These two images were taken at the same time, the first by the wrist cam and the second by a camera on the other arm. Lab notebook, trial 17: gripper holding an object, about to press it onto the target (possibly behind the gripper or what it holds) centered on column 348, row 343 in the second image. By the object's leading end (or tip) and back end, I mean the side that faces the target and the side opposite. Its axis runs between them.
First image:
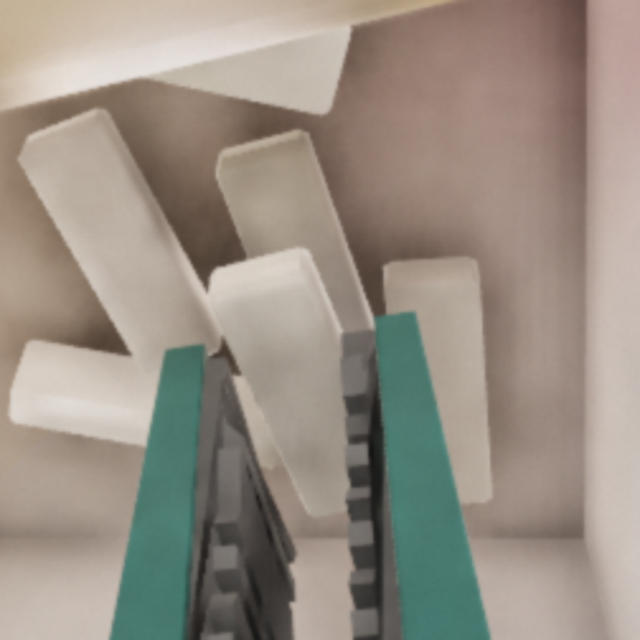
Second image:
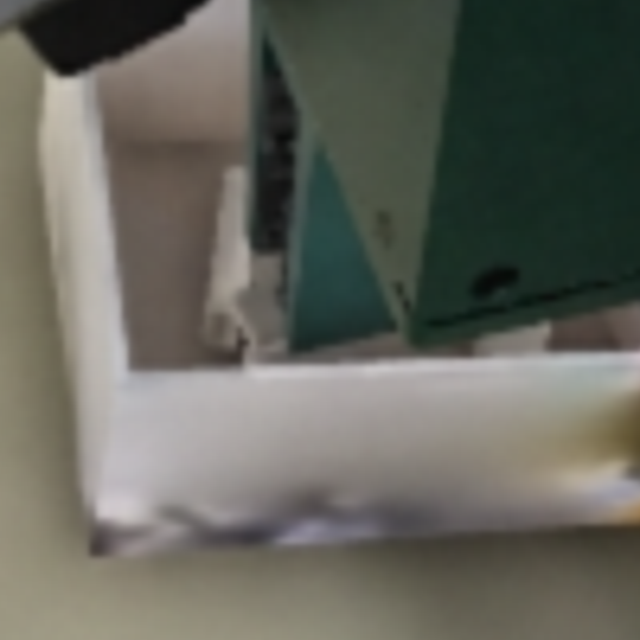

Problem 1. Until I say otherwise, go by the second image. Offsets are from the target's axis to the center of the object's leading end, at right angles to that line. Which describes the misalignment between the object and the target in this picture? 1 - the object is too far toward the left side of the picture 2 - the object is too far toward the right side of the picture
1
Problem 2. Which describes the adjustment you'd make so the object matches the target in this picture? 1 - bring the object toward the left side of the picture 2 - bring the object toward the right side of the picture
2
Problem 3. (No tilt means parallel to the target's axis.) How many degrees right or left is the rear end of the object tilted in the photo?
4° left.
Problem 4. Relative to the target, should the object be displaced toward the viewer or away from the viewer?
Away from the viewer
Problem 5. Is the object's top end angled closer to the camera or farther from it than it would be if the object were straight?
It's angled closer to the camera.
